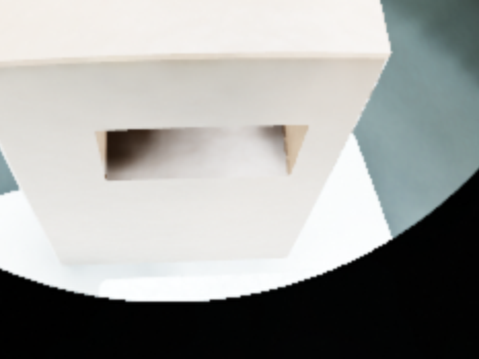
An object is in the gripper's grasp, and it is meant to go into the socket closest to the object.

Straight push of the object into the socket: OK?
Not yet. Swing the object's back end 8° to the far side, pivoting on its leading end. Move the object 3 mm to the far side. Then guide it straight in.
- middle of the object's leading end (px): (210, 297)
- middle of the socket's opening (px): (200, 154)
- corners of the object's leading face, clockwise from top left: (98, 278), (323, 267), (305, 313), (112, 323)
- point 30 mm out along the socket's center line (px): (208, 309)
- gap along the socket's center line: 29 mm
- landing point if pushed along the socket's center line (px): (202, 146)
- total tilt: 8°
